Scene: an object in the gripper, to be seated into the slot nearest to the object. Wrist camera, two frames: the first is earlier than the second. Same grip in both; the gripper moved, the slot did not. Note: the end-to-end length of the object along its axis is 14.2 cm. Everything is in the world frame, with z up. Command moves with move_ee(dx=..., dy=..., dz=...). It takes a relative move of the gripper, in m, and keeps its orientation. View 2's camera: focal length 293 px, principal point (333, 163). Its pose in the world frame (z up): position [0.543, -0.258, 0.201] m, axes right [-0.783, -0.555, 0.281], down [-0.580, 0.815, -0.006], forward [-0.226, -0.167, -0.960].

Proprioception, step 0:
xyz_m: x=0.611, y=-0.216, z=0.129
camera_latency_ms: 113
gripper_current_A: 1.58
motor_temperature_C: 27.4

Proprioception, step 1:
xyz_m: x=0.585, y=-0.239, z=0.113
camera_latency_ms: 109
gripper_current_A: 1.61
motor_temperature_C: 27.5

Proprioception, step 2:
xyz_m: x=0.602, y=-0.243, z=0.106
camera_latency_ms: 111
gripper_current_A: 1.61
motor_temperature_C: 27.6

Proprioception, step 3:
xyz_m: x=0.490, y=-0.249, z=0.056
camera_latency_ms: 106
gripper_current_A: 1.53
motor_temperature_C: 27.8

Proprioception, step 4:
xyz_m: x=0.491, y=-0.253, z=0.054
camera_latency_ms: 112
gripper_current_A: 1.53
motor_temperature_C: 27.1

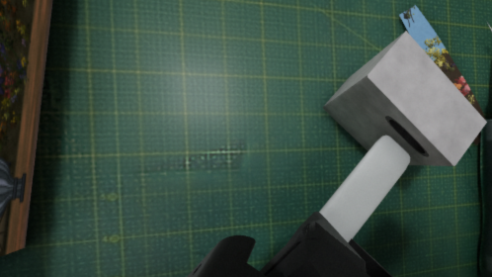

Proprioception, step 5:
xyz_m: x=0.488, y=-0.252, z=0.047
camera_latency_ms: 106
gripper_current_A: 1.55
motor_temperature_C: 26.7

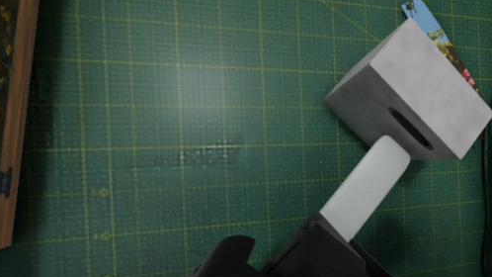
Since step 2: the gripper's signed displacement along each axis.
x=-0.114, y=-0.009, z=-0.059
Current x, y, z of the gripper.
x=0.488, y=-0.252, z=0.047
